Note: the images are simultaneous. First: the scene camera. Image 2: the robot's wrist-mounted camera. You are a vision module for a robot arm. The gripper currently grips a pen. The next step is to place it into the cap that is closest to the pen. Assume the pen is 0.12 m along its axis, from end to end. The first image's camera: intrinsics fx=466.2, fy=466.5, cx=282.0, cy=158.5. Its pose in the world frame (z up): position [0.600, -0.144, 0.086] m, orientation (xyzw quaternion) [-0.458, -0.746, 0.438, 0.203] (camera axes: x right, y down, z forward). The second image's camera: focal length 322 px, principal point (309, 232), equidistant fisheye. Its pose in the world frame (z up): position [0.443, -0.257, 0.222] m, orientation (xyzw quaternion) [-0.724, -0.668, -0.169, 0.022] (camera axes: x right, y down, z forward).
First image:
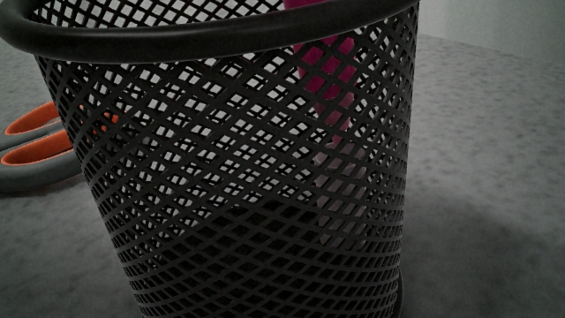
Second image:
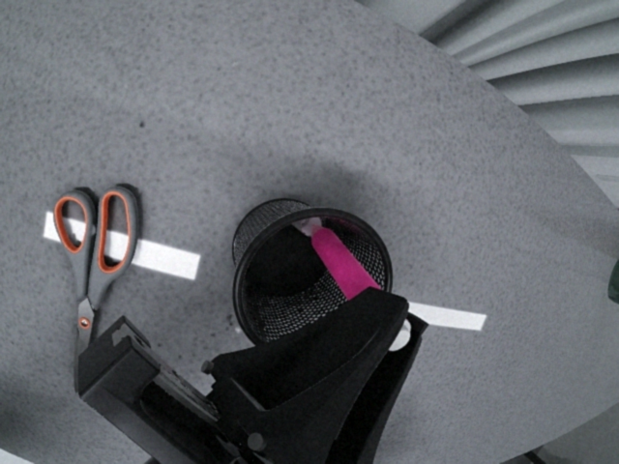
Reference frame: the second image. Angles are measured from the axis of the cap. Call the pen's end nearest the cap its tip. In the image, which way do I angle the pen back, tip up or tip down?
Tip down

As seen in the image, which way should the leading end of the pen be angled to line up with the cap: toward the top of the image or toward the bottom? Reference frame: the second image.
bottom

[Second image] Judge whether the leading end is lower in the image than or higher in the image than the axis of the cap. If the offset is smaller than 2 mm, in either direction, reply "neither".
neither
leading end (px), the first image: (339, 143)
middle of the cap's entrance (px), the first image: (339, 154)
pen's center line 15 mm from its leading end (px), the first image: (333, 104)
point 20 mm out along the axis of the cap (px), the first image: (337, 96)
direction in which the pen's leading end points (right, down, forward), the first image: [0.21, 0.72, 0.66]
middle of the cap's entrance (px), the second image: (311, 225)
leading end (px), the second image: (313, 226)
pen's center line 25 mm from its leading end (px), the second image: (324, 241)
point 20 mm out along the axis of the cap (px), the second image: (320, 230)
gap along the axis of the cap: 4.0 mm
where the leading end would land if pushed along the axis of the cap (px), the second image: (311, 225)
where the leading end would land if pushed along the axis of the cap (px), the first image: (340, 154)

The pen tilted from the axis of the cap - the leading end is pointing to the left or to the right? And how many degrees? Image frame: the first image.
5.5° right

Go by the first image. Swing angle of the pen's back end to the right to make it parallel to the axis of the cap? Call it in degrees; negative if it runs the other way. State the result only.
+5.5
